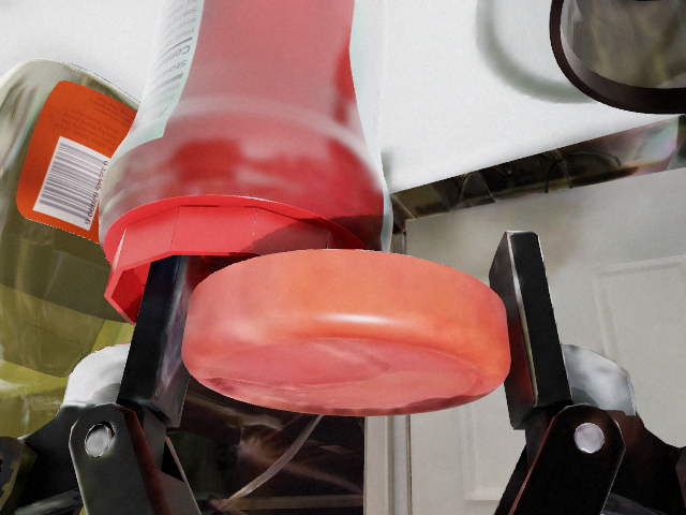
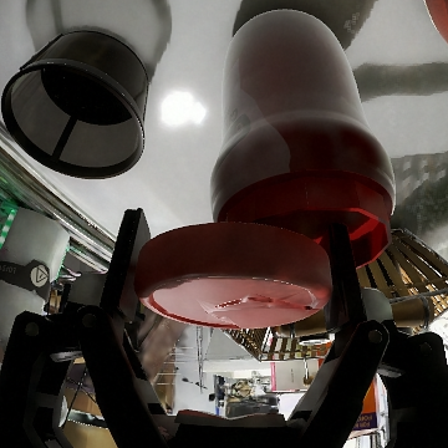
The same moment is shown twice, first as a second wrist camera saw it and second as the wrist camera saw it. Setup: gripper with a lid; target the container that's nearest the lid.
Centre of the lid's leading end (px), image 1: (347, 320)
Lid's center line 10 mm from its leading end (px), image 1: (345, 366)
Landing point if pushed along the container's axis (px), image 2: (233, 260)
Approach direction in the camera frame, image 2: [0.01, -0.75, 0.66]
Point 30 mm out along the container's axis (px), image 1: (220, 450)
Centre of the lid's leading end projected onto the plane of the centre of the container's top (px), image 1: (347, 302)
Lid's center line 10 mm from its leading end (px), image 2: (232, 297)
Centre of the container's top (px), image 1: (239, 314)
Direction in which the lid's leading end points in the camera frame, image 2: [0.01, -0.74, 0.67]
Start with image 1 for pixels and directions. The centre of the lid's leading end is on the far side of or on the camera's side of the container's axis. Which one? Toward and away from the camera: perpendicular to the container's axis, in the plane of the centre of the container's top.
Camera's side
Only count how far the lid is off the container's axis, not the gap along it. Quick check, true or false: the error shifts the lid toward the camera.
True
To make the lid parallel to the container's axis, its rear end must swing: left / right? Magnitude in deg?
0°
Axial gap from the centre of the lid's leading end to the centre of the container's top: 4.0 mm
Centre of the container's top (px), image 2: (308, 253)
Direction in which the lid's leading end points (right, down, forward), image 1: [0.04, -0.88, 0.46]
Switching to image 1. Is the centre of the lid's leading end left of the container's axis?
No
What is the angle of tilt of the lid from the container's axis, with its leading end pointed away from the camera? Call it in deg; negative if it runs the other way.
-1
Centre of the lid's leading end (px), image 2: (233, 270)
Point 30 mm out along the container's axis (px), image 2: (316, 339)
